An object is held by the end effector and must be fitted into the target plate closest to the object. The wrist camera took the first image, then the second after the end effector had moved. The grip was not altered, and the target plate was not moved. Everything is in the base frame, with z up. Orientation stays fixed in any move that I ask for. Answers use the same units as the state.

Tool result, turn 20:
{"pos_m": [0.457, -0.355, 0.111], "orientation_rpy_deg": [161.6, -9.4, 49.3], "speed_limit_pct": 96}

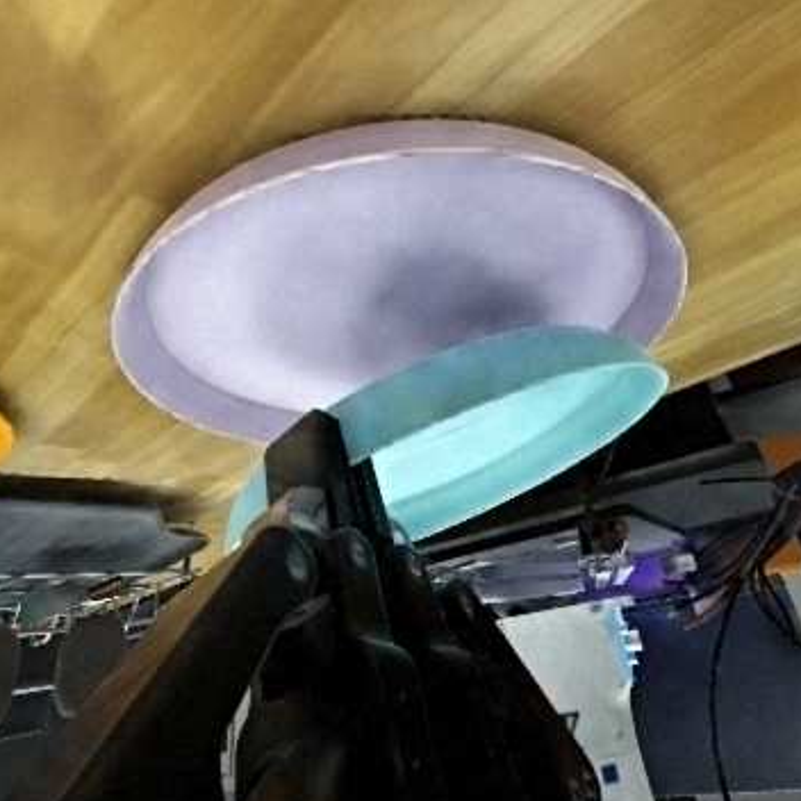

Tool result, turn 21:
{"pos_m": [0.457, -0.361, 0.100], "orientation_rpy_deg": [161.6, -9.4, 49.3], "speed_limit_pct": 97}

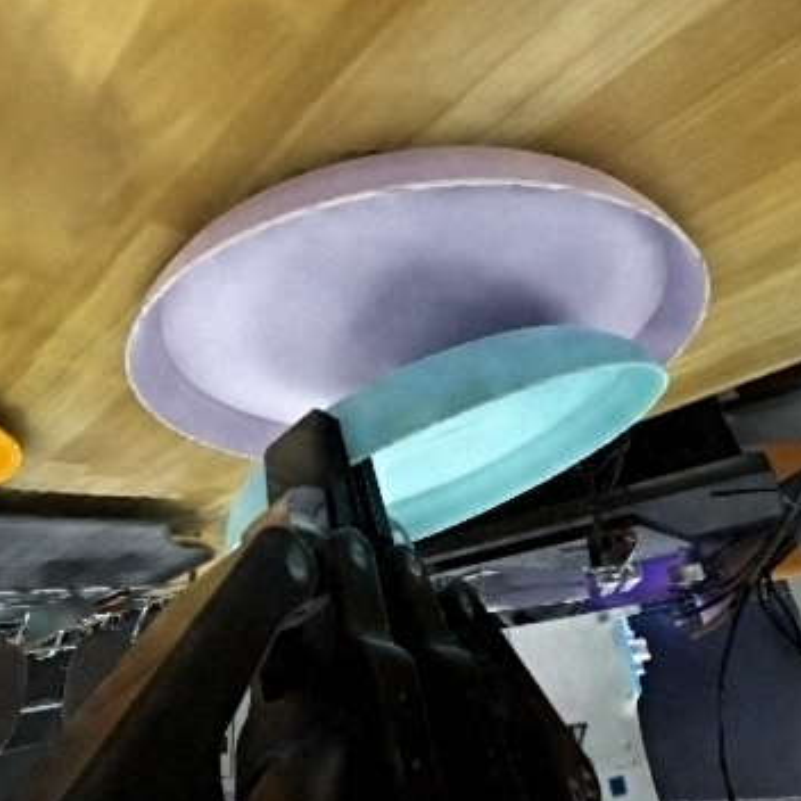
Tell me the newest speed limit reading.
97%

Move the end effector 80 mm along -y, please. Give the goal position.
[0.457, -0.441, 0.100]

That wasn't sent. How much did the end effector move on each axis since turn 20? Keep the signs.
[0.000, -0.006, -0.011]
